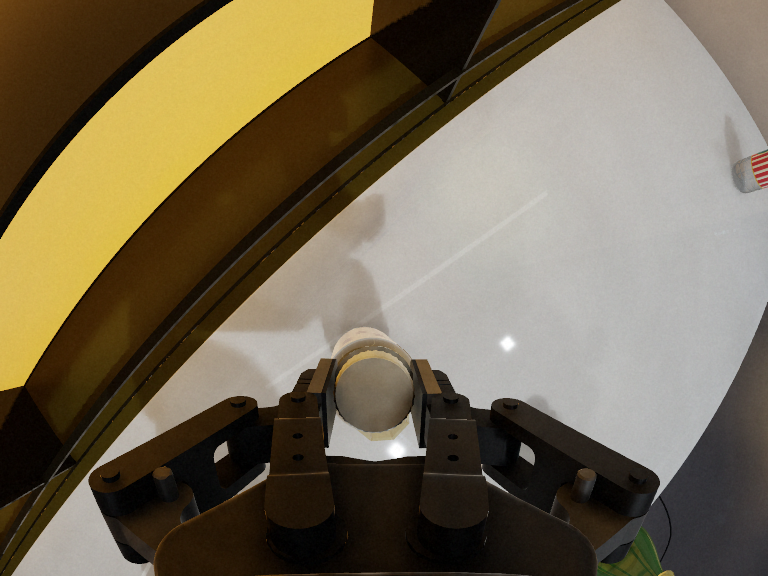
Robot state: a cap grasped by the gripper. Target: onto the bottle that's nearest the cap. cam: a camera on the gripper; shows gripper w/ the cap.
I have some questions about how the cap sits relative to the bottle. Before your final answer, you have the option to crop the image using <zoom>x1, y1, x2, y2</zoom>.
<zoom>300, 290, 490, 480</zoom>
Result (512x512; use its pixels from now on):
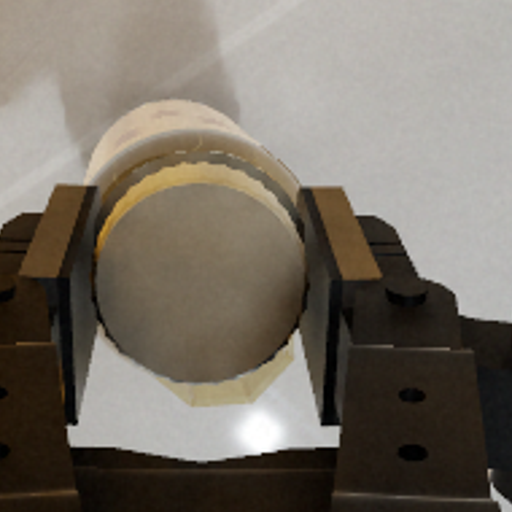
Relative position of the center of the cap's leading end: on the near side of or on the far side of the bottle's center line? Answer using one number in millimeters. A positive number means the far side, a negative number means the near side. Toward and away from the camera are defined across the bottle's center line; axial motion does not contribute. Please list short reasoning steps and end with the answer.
Leading end at (198, 258), bottle at (218, 336)
Gap along the axis ≈ 9.3 mm
Pushed straight on, it lands at (195, 245)
Its miss has a component of 93.2 px to the near side
Scale that way ≈ 5.96 px/mm
Offset = 93.2 / 5.96 = 15.6 mm
So: -15.6
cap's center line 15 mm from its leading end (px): (199, 283)
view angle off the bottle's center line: 18°
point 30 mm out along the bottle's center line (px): (238, 400)
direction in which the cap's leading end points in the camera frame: [-0.03, 0.04, 1.00]
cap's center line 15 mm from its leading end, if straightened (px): (206, 282)
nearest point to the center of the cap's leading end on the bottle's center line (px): (223, 353)
